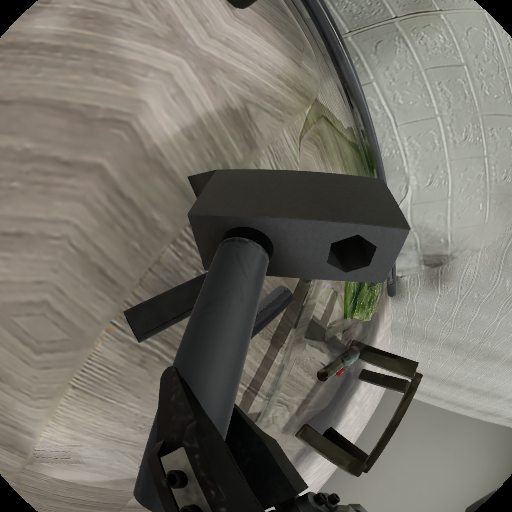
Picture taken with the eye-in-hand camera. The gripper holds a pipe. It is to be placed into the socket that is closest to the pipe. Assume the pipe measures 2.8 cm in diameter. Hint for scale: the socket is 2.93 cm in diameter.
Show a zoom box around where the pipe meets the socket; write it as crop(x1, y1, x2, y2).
crop(130, 190, 370, 430)
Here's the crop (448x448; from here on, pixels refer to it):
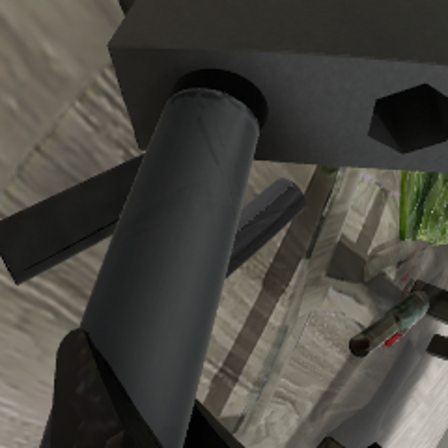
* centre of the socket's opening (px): (218, 107)
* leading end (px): (211, 122)
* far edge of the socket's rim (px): (209, 139)
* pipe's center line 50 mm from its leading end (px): (159, 287)
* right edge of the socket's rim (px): (266, 120)
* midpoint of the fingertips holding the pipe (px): (115, 353)
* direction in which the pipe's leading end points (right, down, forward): [0.21, -0.75, 0.63]
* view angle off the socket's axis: 45°
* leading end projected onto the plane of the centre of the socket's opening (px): (214, 110)
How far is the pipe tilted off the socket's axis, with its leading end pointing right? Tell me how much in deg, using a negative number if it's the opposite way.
2
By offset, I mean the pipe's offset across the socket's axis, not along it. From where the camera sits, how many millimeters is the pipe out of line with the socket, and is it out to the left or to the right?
1 mm, to the left
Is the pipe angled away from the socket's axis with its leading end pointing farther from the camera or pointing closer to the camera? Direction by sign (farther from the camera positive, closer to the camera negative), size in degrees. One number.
-5
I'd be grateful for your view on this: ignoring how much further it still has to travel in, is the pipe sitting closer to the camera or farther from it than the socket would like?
farther
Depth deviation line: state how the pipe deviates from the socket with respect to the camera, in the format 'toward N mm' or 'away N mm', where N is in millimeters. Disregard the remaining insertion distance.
away 1 mm
